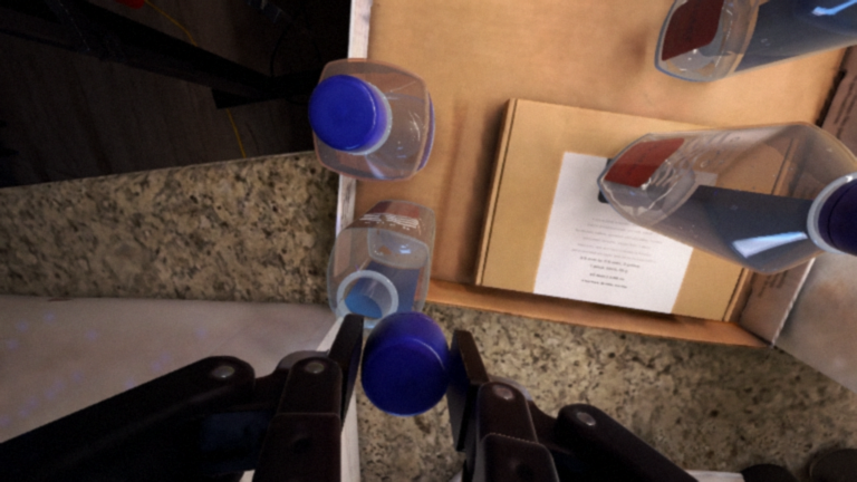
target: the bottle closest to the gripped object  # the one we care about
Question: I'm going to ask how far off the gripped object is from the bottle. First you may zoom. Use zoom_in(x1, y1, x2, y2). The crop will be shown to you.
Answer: zoom_in(320, 200, 600, 480)
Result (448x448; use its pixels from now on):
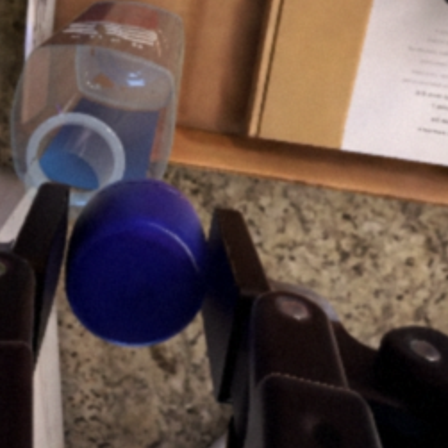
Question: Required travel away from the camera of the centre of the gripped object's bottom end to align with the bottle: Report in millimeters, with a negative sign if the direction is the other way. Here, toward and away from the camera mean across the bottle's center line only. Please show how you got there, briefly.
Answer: Leading end at (139, 234), bottle at (61, 186)
Gap along the axis ≈ 32.5 mm
Pushed straight on, it lands at (150, 174)
Its miss has a component of 40.7 px nearer to the camera
Scale that way ≈ 3.03 px/mm
Offset = 40.7 / 3.03 = 13.4 mm
=> +13.4
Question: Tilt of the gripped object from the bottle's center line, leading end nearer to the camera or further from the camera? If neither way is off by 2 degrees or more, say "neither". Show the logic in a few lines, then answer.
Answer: Leading end at (139, 234)
20 mm back along its center line: (136, 282)
If it were straight, that would be at (128, 288)
The difference has a component of 8.1 px nearer to the camera
At about 4.22 px/mm, that's 8.1 / 4.22 = 1.9 mm
Its tail end leans asin(1.9 / 20) = 5° that way, so its leading end points further from the camera
=> further
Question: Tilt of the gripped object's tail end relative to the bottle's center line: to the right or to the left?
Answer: right
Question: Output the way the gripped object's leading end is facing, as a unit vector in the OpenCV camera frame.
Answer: [-0.03, -0.19, 0.98]
